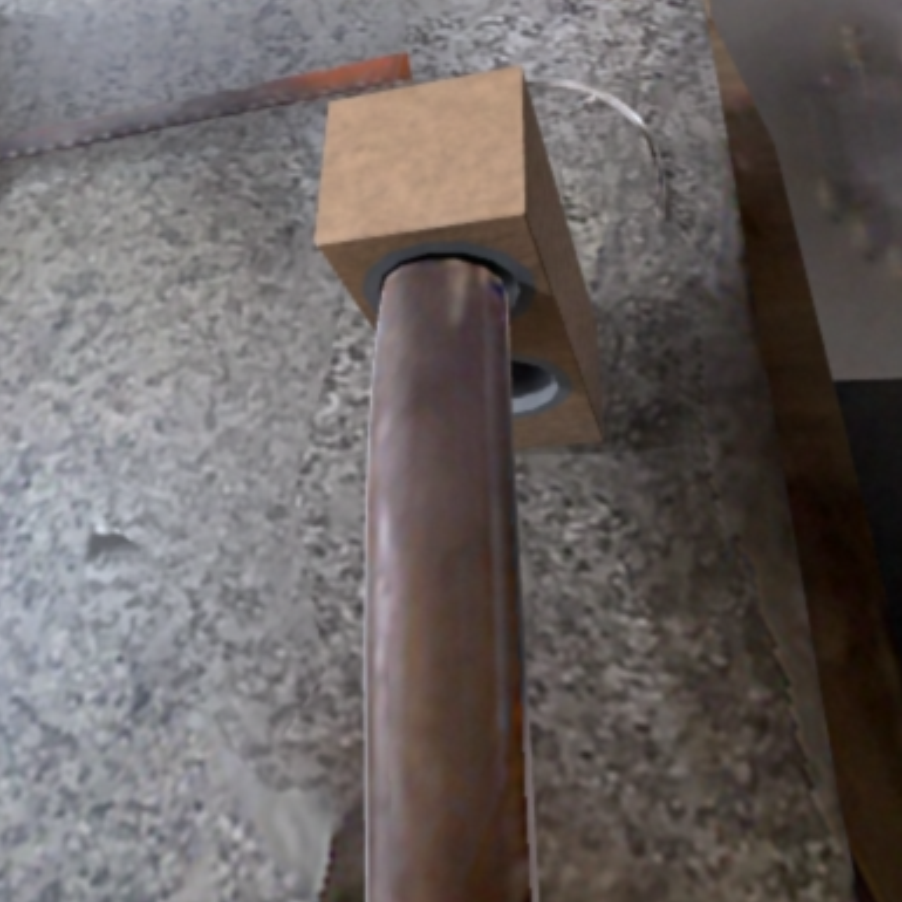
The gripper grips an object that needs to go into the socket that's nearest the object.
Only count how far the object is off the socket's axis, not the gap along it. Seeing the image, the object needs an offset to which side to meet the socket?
The right
